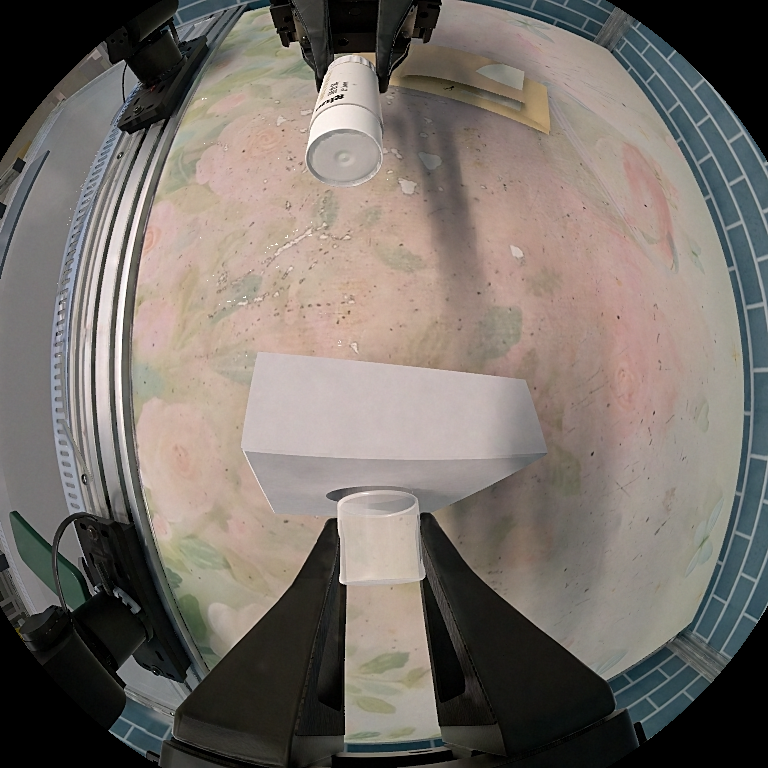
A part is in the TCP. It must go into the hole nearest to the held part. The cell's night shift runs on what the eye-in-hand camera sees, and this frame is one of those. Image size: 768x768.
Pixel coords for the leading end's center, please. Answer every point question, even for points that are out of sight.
(377, 504)
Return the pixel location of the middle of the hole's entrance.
(369, 495)
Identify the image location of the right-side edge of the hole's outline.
(412, 493)
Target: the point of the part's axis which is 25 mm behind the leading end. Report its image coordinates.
(382, 581)
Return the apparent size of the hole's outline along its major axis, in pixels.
87 px
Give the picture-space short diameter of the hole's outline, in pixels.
18 px
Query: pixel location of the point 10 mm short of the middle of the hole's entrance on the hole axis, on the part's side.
(370, 525)
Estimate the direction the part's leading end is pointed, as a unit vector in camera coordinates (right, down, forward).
[-0.06, -0.75, 0.66]
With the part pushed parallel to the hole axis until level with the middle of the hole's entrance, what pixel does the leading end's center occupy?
(377, 493)
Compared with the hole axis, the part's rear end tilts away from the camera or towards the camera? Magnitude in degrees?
Towards, 9 degrees
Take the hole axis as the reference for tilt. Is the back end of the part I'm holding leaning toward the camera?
Yes.
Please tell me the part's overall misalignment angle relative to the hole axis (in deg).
9 degrees
